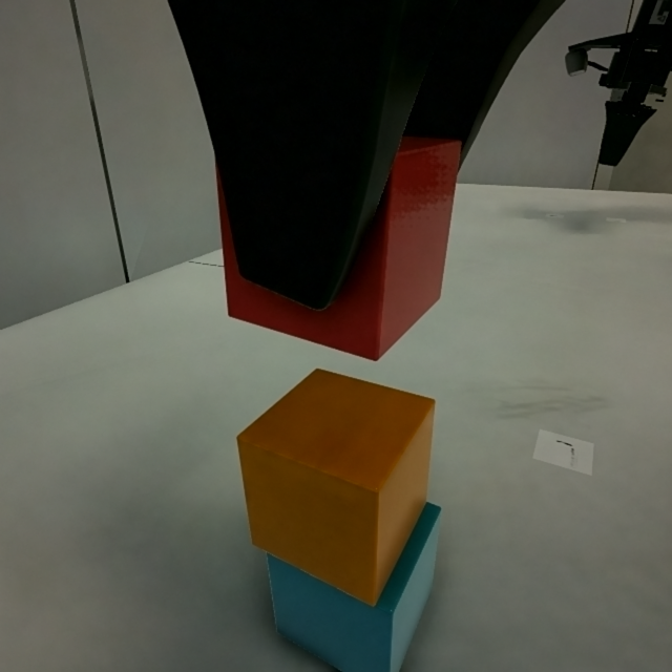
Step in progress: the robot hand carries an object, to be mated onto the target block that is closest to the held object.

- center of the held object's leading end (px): (340, 308)
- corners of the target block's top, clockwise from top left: (233, 436), (316, 365), (437, 398), (378, 491)
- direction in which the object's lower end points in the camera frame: [-0.03, 0.89, 0.46]
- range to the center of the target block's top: 12.6 cm
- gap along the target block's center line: 28.5 mm
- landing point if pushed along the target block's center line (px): (341, 401)
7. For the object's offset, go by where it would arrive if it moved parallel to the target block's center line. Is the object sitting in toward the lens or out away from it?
out
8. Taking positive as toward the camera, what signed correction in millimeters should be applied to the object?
+7.3 mm
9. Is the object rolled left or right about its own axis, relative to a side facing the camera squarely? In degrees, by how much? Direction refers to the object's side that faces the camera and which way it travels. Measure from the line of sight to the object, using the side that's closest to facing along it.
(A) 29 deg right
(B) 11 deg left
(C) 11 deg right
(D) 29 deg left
D
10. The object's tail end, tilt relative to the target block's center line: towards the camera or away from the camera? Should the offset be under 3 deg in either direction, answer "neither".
neither
